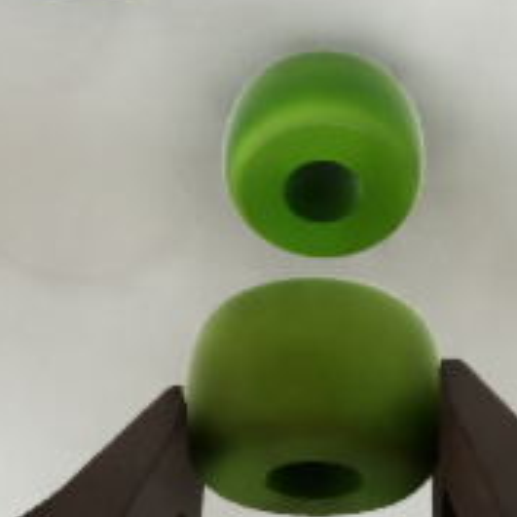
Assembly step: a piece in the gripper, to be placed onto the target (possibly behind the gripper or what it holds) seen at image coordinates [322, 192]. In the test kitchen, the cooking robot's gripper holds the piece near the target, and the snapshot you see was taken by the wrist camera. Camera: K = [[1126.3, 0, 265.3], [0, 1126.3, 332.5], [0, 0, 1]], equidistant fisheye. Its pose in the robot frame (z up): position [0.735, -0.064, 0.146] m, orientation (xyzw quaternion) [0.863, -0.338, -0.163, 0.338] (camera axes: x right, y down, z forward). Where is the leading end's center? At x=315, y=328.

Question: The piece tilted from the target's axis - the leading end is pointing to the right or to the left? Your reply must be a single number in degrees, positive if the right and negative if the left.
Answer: -1
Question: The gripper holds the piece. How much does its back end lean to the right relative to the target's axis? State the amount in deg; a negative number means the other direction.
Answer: 1
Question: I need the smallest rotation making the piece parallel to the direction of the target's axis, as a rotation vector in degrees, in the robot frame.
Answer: [-13, 11, 0]
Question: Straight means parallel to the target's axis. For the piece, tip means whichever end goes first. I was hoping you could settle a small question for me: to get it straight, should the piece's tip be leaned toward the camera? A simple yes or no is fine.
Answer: No
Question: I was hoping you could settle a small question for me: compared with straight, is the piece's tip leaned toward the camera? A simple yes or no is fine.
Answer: Yes
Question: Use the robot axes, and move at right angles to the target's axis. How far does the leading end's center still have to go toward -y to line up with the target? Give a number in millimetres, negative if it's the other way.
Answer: 3.5
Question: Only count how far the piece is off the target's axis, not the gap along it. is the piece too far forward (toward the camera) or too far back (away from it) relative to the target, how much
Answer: too far forward, 4.4 mm
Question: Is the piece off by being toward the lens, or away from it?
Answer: Toward the lens, 4.4 mm.
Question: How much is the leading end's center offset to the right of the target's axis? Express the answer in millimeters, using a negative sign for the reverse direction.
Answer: -0.5
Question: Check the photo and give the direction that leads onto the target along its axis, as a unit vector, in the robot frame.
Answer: [0.00, 0.00, -1.00]
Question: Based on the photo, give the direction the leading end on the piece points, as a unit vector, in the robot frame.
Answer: [0.19, 0.23, -0.95]
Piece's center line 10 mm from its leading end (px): x=314, y=408
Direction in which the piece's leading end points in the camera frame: [0.03, -0.88, 0.48]
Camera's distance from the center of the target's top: 15.4 cm
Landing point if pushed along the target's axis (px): x=319, y=166
